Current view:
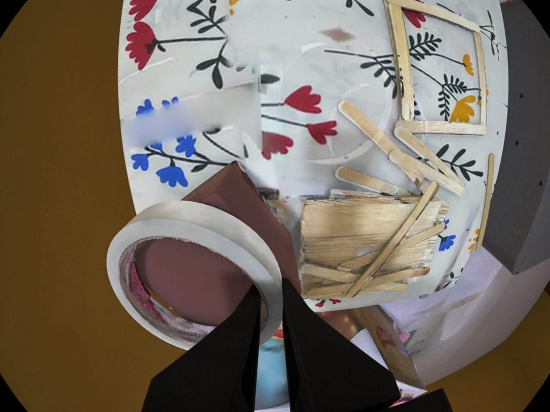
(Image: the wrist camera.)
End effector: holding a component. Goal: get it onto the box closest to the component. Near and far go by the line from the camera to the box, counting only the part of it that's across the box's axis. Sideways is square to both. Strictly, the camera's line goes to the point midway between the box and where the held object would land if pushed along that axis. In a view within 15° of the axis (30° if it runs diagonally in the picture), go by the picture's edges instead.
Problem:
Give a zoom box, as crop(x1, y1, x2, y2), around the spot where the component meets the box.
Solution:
crop(70, 82, 400, 412)
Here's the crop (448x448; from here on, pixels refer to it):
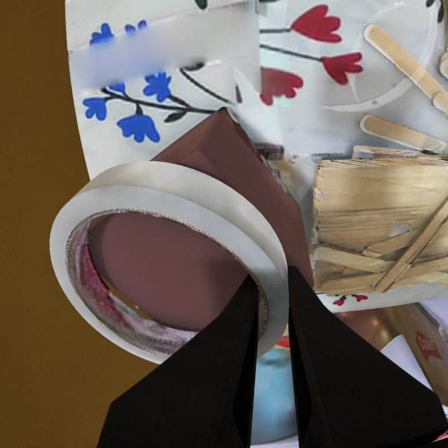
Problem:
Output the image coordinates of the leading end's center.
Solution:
(171, 273)
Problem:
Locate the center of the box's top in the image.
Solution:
(184, 274)
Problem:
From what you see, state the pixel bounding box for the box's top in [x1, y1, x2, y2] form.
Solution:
[70, 151, 315, 342]
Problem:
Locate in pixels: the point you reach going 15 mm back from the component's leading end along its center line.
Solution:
(162, 300)
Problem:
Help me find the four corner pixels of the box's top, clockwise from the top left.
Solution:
(70, 248), (197, 151), (315, 289), (181, 342)
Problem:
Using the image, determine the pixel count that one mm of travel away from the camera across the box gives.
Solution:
1.6
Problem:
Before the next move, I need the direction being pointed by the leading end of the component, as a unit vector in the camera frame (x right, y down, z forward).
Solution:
[-0.02, -0.40, 0.91]
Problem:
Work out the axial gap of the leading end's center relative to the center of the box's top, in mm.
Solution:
2.5 mm
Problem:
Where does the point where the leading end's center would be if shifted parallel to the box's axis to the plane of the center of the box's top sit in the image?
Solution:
(173, 269)
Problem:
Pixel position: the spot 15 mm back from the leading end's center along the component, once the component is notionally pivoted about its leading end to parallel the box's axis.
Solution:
(162, 300)
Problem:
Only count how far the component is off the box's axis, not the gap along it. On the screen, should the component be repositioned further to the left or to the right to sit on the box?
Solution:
It should be repositioned further to the right.
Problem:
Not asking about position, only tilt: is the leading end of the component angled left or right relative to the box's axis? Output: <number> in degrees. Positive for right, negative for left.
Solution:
1.0
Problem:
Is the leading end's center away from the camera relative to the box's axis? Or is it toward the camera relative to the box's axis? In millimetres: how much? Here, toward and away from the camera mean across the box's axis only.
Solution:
toward, 0.5 mm
